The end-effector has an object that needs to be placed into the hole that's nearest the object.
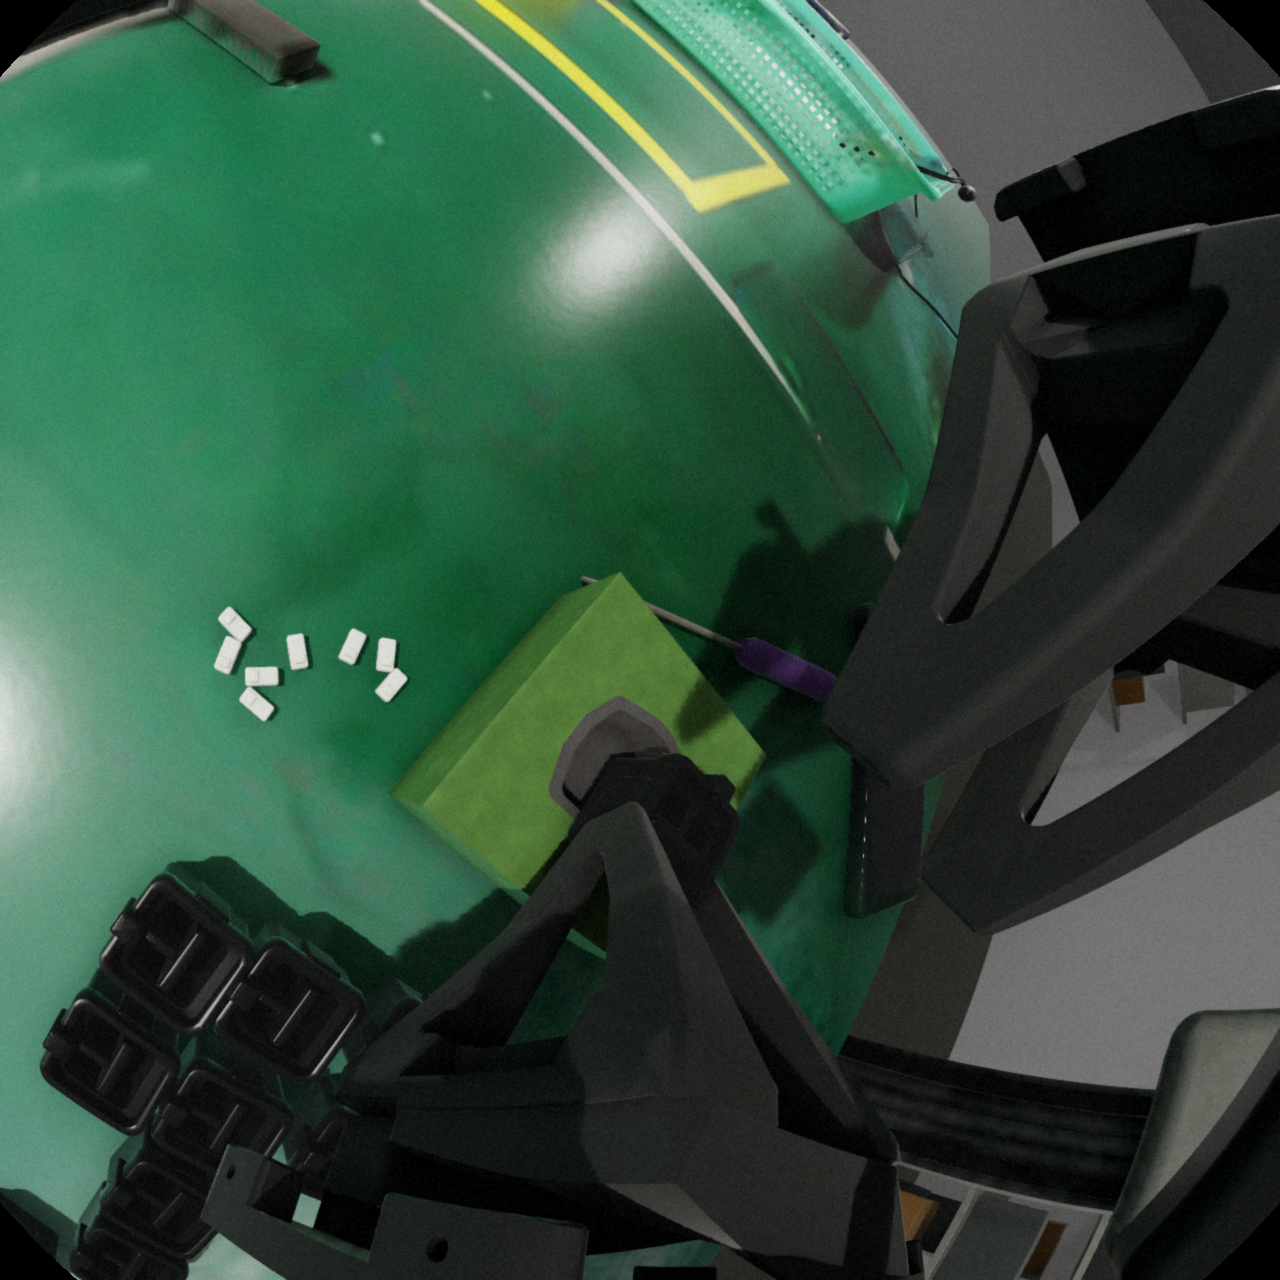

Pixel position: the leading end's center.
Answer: (622, 825)

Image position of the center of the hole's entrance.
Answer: (626, 783)

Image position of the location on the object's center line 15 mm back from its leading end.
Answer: (663, 831)

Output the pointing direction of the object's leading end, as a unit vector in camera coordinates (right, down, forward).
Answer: [-0.66, 0.14, 0.73]

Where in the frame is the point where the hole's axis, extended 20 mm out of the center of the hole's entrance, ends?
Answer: (676, 786)

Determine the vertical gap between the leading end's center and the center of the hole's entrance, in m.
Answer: 0.0018

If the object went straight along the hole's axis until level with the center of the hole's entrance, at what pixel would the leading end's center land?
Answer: (618, 824)

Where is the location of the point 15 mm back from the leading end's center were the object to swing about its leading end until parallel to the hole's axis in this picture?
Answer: (660, 831)

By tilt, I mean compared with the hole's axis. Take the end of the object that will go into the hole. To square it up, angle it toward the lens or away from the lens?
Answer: Away from the lens

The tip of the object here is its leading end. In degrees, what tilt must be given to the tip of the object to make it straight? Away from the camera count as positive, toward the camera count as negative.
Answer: +4°

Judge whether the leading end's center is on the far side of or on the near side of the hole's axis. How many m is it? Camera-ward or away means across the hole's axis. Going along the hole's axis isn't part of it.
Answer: 0.0008 m to the near side

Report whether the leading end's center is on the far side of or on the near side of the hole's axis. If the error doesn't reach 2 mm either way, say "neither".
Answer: neither

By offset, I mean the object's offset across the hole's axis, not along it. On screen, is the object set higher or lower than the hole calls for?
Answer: lower

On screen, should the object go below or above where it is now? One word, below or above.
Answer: above

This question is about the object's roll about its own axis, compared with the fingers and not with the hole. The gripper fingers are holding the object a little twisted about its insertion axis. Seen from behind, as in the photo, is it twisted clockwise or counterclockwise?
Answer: Counterclockwise

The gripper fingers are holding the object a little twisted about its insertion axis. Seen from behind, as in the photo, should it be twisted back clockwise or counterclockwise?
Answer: Clockwise

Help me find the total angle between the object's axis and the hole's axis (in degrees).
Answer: 4
